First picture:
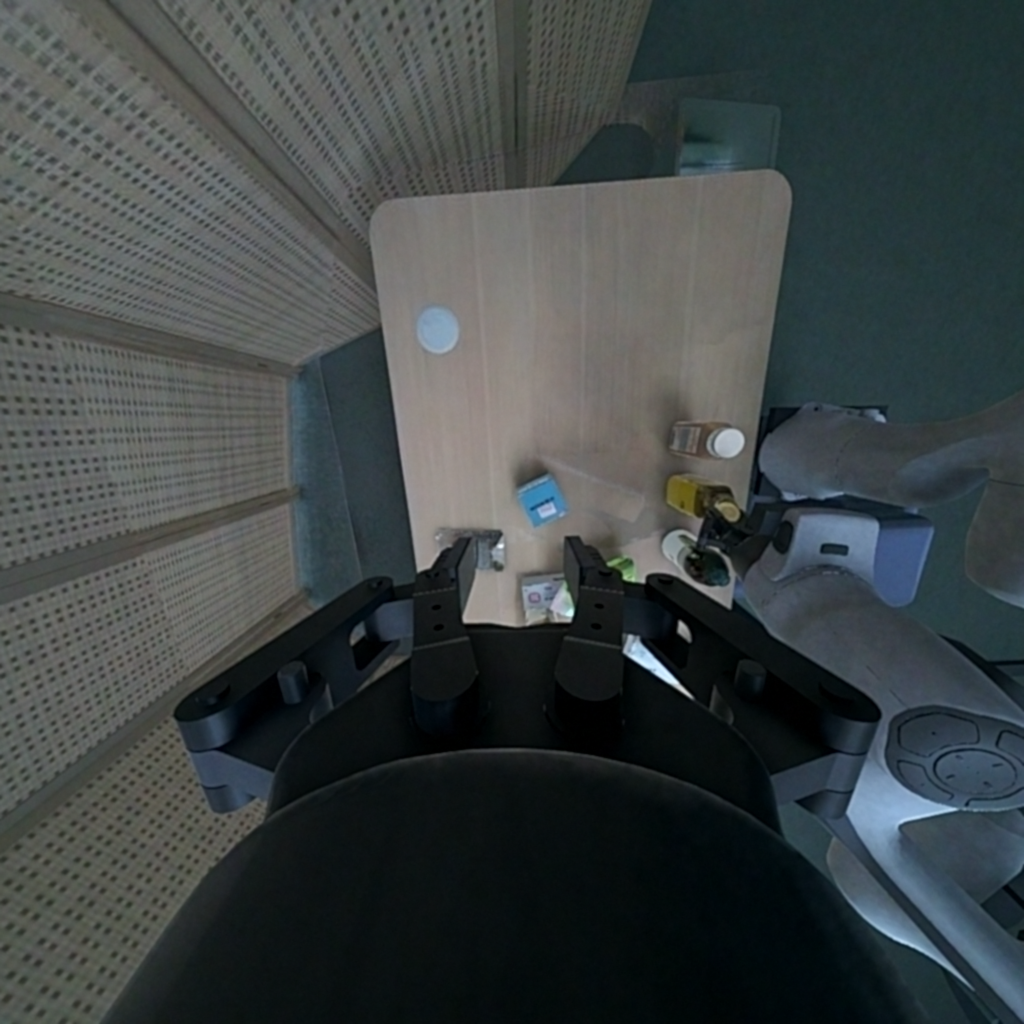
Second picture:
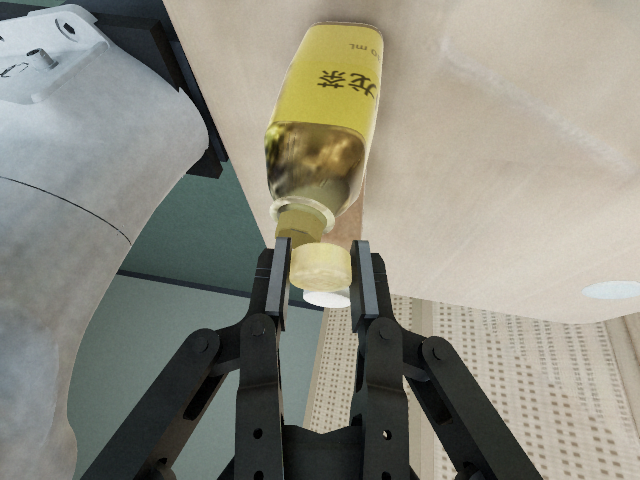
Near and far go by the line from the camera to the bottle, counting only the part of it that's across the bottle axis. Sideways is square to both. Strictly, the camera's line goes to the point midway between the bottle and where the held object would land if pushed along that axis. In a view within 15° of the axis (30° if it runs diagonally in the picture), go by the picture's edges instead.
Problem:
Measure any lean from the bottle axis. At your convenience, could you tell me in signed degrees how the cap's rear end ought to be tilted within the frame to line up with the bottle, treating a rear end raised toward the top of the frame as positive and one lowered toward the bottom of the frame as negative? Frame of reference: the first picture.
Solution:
+4°

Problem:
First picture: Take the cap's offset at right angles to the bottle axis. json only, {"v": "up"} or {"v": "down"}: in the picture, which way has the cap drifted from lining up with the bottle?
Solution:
{"v": "down"}

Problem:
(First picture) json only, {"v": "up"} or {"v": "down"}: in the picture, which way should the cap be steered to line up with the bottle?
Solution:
{"v": "up"}

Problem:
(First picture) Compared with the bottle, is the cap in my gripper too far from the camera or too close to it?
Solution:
It's too close to the camera.

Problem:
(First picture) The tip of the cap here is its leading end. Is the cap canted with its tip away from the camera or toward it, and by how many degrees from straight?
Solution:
Tip away from the camera, 8°

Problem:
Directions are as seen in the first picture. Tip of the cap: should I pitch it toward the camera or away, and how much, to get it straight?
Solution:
Toward, 8°
